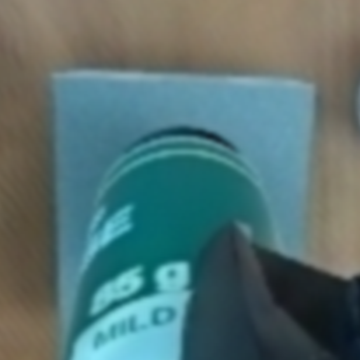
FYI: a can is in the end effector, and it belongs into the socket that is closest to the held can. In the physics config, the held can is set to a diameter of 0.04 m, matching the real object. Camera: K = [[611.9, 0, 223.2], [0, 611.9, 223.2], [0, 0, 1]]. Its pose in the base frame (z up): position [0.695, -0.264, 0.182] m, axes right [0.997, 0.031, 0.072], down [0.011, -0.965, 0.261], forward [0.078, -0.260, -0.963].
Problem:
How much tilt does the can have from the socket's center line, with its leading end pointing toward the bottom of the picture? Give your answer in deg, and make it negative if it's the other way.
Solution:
-14.8
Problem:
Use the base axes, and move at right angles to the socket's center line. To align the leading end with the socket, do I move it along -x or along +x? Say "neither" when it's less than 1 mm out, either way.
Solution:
neither
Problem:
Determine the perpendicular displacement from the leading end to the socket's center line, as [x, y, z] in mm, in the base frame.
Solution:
[0.3, -2.2, 0.0]
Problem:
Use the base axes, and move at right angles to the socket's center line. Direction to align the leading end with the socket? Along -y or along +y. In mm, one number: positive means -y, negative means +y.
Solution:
2.2
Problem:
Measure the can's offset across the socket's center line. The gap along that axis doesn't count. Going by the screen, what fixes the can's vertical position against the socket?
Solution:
Bring it lower
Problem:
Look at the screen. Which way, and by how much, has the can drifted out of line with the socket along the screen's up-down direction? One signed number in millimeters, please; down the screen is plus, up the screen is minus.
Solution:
-2.2 mm
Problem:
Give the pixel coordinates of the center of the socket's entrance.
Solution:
(182, 202)
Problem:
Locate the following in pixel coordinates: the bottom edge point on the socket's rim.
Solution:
(184, 274)
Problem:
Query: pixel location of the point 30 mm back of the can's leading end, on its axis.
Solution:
(186, 293)
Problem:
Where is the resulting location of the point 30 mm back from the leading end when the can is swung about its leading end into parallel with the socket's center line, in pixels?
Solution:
(183, 256)
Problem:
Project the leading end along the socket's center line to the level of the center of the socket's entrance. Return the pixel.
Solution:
(181, 195)
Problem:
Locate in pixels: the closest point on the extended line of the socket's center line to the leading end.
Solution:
(183, 225)
